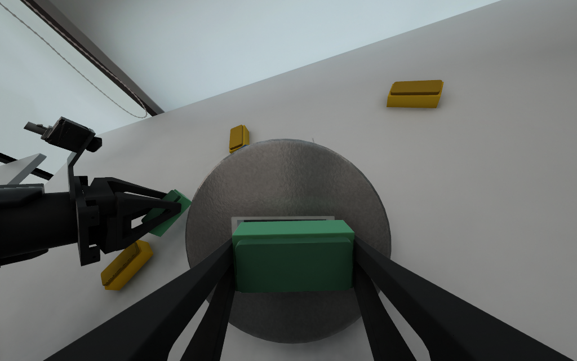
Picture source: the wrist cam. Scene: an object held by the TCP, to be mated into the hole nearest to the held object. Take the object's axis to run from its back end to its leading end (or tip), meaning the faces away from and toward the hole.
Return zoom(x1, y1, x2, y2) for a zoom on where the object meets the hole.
zoom(180, 130, 400, 350)
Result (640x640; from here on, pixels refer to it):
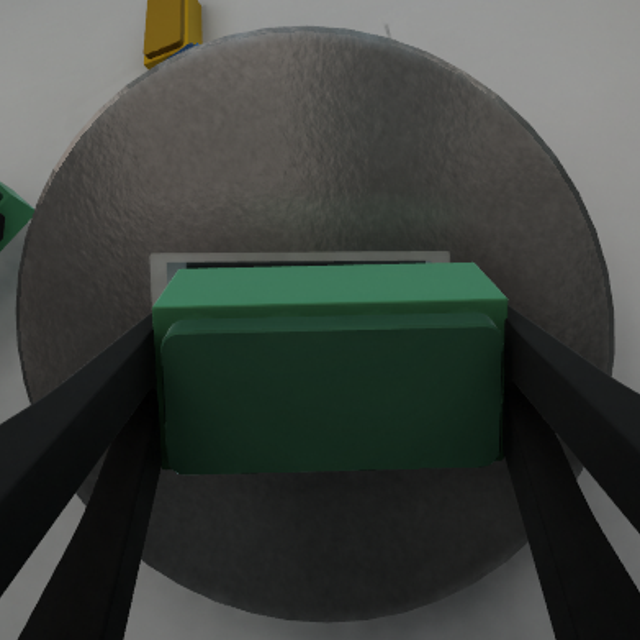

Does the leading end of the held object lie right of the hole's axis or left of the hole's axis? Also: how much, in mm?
right, 7.1 mm

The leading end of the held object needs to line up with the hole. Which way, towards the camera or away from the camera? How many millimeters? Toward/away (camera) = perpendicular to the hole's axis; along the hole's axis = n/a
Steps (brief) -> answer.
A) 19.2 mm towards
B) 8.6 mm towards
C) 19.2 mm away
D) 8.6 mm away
Leading end at [328, 335], hole at [297, 331]
Gap along the axis ≈ 18.0 mm
Pushed straight in, it lands at [333, 307]
Its miss has a component of 33.4 px towards the camera
Scale that way ≈ 3.87 px/mm
Offset = 33.4 / 3.87 = 8.6 mm
So: D

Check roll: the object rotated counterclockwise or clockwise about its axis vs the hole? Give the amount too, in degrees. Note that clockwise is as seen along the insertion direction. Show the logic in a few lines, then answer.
Across its leading end, its midline runs from [181, 339] to [473, 331]
Matched to the hole, that would run from [181, 341] to [473, 329]
So it's rolled about 1° clockwise
So: clockwise, 1 degree

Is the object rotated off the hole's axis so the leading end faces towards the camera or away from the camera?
towards

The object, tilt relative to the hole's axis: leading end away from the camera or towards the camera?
towards

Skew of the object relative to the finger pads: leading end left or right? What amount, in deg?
left, 1 degree

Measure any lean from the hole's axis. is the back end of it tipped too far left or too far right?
right

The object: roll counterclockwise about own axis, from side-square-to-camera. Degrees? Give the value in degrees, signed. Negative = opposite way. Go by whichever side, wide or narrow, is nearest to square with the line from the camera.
-3
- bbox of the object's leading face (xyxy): [177, 261, 474, 407]
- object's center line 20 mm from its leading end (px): [332, 388]
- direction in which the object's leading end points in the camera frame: [-0.02, -0.12, 0.99]
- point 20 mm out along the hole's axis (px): [285, 367]
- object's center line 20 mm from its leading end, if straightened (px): [319, 379]
